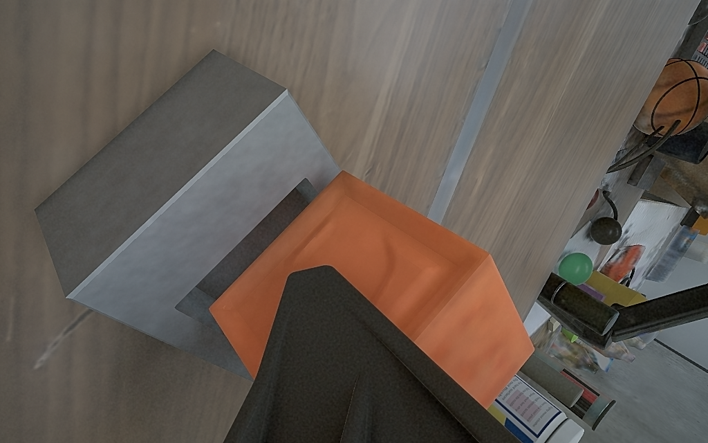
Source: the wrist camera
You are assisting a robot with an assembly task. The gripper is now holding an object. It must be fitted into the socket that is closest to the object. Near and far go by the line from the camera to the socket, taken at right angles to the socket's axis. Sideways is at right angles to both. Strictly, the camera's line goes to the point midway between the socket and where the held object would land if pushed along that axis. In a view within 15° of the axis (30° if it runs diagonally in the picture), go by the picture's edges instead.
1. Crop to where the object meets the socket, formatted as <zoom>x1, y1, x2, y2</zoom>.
<zoom>110, 50, 480, 420</zoom>
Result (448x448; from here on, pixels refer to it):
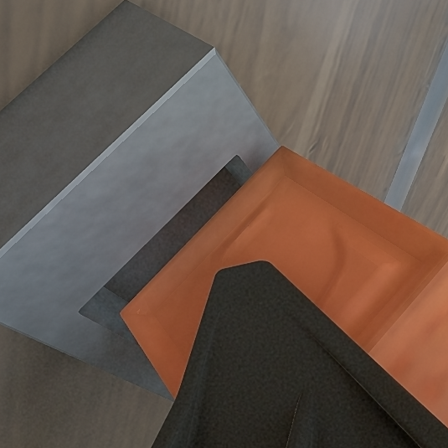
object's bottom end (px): (260, 280)
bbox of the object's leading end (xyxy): [117, 143, 363, 392]
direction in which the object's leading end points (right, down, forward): [-0.58, -0.40, 0.71]
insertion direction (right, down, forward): [-0.62, -0.47, 0.63]
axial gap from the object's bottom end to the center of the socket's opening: 15.9 mm
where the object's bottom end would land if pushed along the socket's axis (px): (227, 249)

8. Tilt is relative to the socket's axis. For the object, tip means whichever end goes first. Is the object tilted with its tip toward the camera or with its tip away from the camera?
It's tilted 6.1° with its tip away from the camera.

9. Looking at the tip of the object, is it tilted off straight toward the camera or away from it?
Away

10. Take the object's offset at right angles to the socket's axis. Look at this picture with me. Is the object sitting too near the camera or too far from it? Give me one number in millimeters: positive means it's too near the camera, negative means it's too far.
+4.6 mm

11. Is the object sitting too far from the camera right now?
No
